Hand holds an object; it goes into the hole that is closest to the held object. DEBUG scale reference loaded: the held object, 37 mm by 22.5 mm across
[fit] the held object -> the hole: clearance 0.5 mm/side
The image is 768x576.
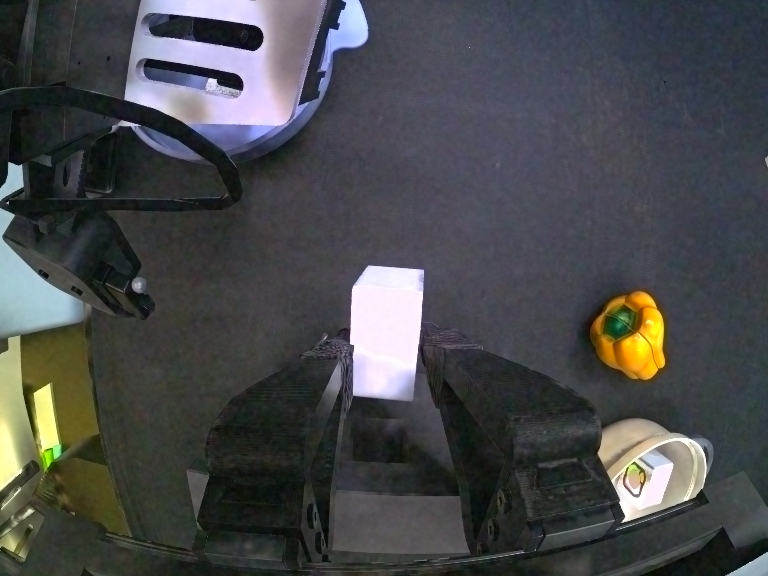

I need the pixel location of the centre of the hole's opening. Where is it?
(378, 438)

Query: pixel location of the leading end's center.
(385, 376)

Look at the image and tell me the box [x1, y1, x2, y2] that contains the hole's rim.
[345, 416, 410, 463]

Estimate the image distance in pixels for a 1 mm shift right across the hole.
2.5

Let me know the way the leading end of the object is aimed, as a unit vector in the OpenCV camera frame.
[-0.06, 0.97, 0.25]

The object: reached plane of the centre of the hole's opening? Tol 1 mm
No

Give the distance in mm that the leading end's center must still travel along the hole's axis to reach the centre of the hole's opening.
28 mm

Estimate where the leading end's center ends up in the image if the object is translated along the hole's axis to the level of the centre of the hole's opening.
(382, 440)

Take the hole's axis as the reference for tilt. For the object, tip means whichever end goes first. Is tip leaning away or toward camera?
away

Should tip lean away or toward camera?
toward

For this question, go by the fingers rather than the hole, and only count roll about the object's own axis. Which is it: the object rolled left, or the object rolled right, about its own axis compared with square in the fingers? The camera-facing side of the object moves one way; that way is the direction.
Left

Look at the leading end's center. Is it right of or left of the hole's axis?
Right

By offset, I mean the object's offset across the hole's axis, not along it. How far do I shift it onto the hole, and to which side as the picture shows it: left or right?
2 mm to the left

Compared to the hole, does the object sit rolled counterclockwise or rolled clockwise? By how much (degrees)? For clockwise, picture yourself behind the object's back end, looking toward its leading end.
5° clockwise

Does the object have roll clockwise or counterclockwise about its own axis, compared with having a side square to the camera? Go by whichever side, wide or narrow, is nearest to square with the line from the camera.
Clockwise

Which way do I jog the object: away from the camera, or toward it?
away

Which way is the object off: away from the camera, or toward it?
toward

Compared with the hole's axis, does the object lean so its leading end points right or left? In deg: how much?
1° left

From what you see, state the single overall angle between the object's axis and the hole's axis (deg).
8

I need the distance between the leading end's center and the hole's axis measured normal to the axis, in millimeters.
2
